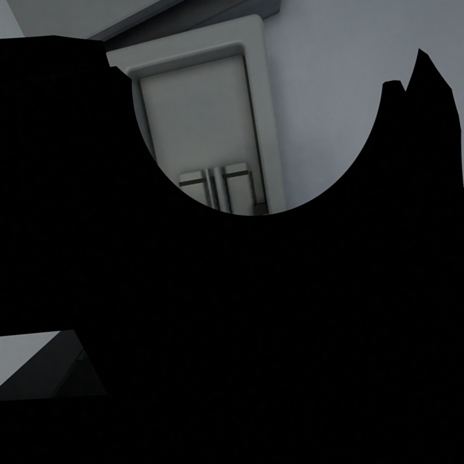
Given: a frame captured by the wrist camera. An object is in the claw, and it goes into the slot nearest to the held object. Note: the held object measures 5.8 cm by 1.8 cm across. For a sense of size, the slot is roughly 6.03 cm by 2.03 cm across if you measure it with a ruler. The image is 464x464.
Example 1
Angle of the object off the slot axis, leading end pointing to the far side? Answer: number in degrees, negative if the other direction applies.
6
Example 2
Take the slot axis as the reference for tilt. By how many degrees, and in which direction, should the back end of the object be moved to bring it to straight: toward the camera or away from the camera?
6°, away from the camera
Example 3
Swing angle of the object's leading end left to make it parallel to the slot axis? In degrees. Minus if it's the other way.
11
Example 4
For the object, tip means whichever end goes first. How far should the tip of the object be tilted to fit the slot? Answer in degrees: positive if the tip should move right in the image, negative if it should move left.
-11°
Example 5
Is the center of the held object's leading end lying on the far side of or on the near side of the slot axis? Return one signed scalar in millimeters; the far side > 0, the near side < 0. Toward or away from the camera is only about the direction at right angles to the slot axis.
-2.3
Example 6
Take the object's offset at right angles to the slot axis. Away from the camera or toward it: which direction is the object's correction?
Away from the camera.
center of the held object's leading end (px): (184, 44)
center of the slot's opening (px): (167, 24)
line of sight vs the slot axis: 68°
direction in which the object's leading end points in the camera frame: [-0.17, -0.97, -0.17]
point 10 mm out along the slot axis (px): (178, 53)
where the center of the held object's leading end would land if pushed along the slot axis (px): (175, 18)
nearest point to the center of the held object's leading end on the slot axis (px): (176, 49)
